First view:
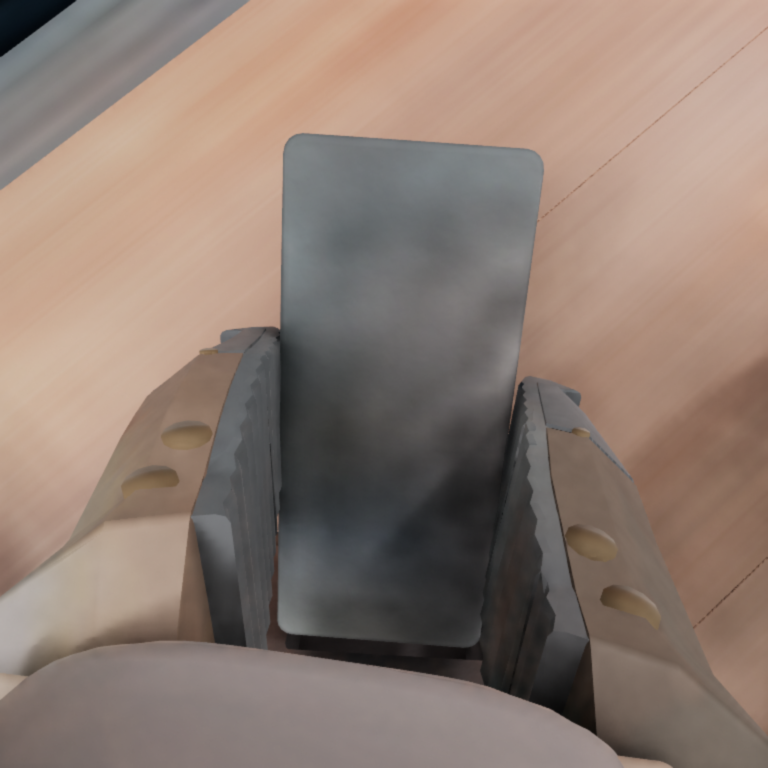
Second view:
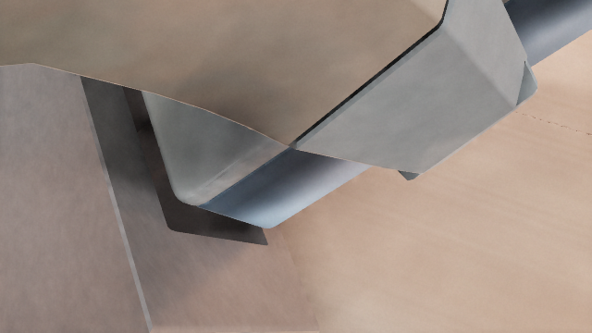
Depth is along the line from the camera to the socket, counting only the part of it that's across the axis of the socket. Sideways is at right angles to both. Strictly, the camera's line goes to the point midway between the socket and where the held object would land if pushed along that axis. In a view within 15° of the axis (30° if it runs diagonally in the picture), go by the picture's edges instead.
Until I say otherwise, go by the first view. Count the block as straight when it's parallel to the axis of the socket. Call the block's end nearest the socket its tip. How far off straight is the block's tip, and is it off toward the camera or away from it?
5°, toward the camera
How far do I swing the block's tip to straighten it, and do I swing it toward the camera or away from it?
5°, away from the camera
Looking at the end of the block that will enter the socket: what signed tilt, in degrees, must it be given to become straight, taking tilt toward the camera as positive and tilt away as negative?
-5°
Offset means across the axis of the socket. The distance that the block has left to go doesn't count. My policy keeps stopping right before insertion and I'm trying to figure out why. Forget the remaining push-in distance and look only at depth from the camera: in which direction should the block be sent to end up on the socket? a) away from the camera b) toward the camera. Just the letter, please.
a
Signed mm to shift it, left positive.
-2 mm
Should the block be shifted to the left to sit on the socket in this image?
No
